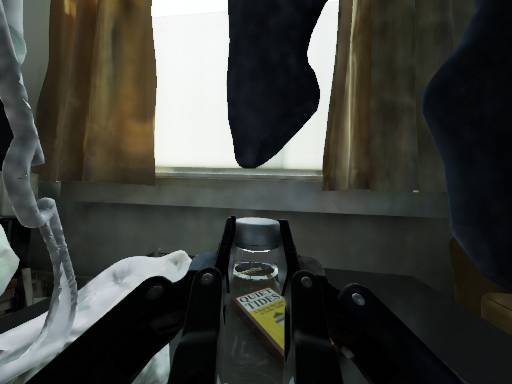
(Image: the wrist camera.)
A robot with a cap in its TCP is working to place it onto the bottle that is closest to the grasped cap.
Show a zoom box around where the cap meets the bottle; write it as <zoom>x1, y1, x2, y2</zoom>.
<zoom>200, 190, 300, 290</zoom>
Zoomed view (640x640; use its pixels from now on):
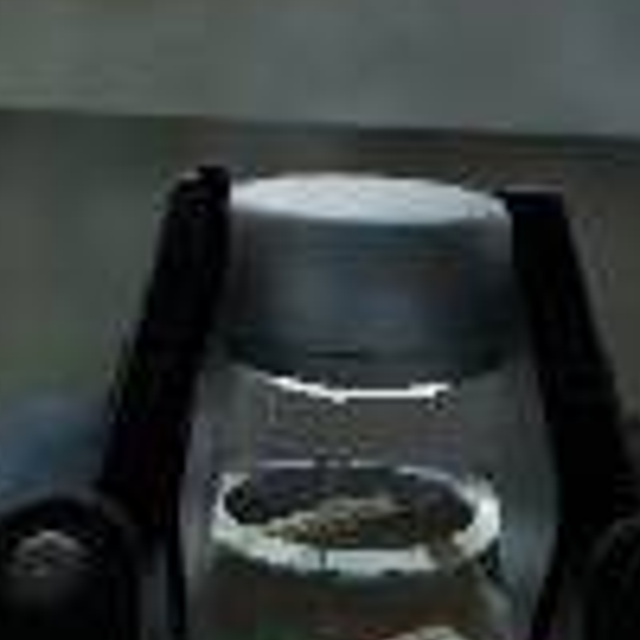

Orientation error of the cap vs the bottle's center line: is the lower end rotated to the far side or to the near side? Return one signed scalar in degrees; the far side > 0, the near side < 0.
+1

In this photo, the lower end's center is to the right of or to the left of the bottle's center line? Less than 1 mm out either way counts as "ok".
ok

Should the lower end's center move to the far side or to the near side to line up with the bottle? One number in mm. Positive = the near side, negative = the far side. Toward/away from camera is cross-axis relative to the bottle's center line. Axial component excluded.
-0.2

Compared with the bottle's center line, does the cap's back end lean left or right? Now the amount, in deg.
0°

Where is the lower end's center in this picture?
[361, 341]

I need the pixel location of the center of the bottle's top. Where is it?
[355, 359]

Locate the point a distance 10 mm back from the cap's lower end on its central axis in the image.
[366, 238]

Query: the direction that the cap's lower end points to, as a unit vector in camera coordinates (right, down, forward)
[-0.05, 1.00, -0.01]

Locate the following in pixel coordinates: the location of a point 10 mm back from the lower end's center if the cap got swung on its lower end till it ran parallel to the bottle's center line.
[366, 237]

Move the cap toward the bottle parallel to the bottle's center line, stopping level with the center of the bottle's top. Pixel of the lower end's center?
[360, 360]
